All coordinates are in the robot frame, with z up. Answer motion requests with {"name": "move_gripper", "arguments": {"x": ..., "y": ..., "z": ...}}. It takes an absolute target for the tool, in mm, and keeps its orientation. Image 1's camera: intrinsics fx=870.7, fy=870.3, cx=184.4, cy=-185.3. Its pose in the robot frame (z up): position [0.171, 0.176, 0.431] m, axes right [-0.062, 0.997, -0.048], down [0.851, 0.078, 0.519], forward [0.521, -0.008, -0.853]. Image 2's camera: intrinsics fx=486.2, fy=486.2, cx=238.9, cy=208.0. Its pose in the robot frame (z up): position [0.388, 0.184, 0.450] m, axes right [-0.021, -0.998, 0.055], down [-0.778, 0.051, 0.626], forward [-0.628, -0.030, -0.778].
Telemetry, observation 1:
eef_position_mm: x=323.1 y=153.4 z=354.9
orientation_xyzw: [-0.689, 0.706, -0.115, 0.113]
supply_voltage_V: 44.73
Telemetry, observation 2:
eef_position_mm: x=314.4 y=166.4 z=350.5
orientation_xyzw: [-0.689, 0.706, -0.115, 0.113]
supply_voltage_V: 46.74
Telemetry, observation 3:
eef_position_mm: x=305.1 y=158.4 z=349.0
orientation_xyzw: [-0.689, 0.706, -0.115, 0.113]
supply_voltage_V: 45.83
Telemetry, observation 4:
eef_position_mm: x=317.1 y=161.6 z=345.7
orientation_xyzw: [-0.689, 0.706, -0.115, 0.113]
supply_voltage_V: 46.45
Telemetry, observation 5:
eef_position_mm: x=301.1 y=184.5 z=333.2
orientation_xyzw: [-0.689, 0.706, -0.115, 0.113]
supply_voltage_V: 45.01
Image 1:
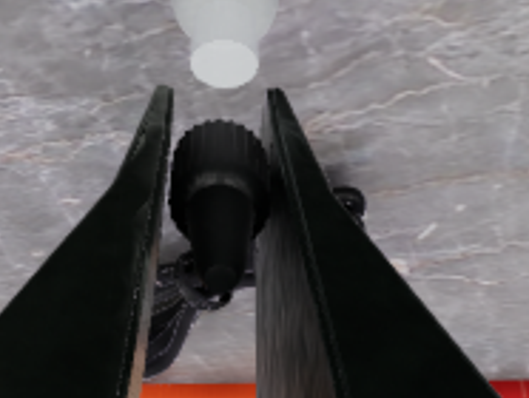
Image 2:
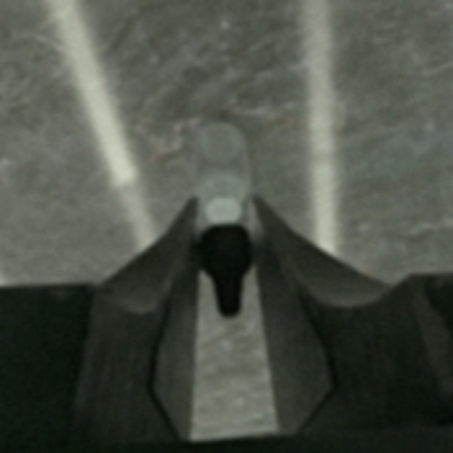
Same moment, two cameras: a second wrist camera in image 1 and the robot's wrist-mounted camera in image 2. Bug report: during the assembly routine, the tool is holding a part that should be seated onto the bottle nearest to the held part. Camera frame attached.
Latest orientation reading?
[-0.689, 0.706, -0.115, 0.113]
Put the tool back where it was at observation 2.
{"name": "move_gripper", "arguments": {"x": 314.4, "y": 166.4, "z": 350.5}}
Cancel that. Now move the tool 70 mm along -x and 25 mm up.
{"name": "move_gripper", "arguments": {"x": 231.1, "y": 184.5, "z": 358.2}}
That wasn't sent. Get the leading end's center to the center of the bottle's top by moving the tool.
{"name": "move_gripper", "arguments": {"x": 297.0, "y": 184.7, "z": 316.8}}
